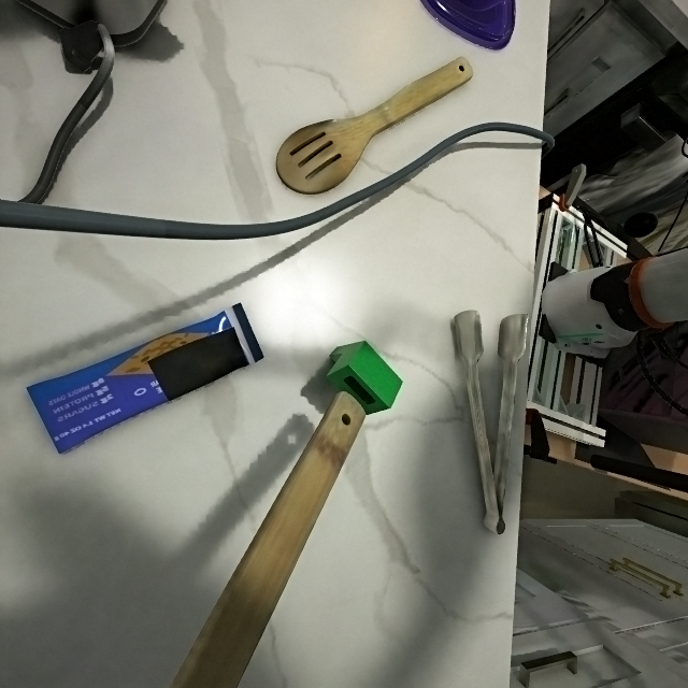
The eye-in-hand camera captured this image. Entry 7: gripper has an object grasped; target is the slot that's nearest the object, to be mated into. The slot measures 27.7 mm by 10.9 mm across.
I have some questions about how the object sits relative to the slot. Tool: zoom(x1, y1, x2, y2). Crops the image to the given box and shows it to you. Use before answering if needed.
zoom(230, 350, 420, 540)
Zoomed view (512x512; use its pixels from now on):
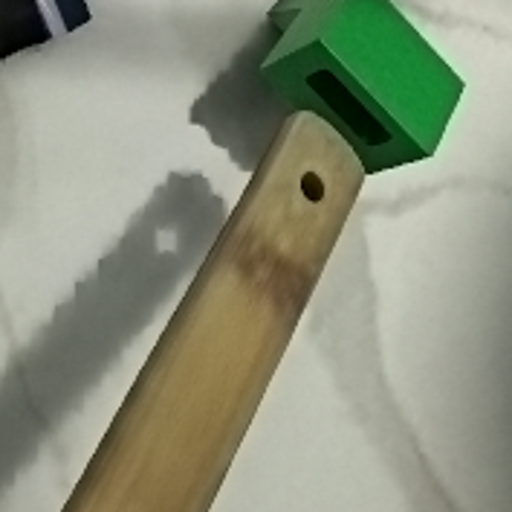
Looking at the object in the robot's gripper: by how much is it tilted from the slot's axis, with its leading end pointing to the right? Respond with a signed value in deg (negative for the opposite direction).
-2.1
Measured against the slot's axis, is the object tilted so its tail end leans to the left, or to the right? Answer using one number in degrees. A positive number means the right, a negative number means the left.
2.1
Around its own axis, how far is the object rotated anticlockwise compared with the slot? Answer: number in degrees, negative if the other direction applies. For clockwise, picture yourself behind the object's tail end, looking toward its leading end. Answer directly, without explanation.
1.7
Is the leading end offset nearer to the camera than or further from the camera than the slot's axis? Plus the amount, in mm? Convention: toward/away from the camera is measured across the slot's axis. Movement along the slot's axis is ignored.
Nearer, 0.5 mm
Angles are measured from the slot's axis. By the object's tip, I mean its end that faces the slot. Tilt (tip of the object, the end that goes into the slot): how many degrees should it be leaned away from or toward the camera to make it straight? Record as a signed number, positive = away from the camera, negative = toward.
-6.3°
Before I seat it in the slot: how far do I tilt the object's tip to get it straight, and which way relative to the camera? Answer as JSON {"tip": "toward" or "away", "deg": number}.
{"tip": "toward", "deg": 6.3}
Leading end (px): (329, 135)
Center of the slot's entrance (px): (348, 108)
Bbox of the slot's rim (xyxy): [302, 67, 395, 147]
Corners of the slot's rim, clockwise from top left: (302, 78), (326, 67), (395, 139), (369, 147)
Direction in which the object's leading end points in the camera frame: [0.38, -0.55, 0.74]
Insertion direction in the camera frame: [0.45, -0.60, 0.66]
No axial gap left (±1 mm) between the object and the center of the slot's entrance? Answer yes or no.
No
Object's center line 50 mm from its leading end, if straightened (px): (231, 303)
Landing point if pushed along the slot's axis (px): (346, 106)
